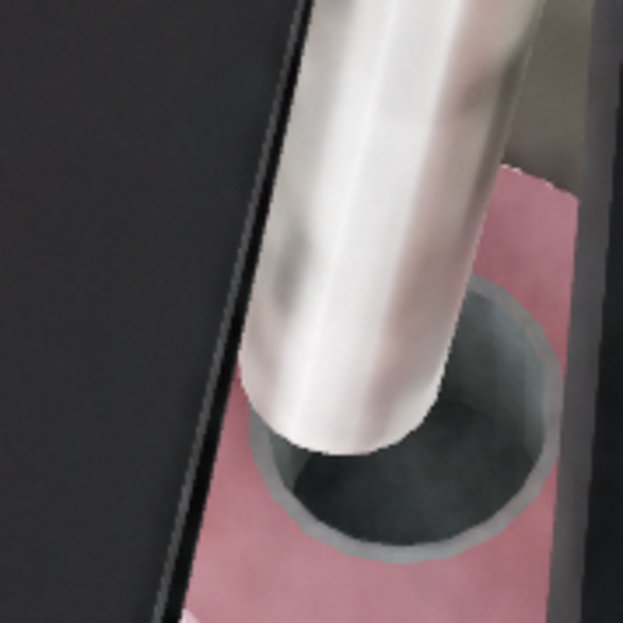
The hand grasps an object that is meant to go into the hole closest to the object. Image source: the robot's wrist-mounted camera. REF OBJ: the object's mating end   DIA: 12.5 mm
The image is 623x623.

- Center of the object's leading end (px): (337, 376)
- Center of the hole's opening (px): (407, 406)
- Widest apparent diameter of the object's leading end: 201 px
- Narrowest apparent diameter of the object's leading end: 175 px
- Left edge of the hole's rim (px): (263, 427)
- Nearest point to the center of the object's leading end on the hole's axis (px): (404, 381)
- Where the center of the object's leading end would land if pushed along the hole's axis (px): (341, 401)

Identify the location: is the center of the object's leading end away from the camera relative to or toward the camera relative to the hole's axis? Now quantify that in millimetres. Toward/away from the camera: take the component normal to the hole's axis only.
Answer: Away, 1.0 mm

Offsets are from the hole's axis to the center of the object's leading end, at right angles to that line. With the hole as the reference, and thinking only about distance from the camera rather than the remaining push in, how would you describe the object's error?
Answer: Further from the camera than the target

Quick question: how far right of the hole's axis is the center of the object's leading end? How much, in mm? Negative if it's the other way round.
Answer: -4.1

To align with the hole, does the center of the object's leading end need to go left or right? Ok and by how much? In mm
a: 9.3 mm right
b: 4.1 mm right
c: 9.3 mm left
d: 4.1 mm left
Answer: b

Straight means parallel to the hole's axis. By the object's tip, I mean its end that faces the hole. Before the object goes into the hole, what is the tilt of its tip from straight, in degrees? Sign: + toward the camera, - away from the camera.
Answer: +5°

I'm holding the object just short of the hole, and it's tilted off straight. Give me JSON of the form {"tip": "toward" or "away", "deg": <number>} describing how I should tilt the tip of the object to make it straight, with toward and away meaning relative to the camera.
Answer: {"tip": "away", "deg": 5}

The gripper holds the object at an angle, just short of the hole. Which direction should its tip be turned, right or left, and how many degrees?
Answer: Right, 11 degrees

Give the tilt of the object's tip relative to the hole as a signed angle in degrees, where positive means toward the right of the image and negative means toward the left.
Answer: -11°
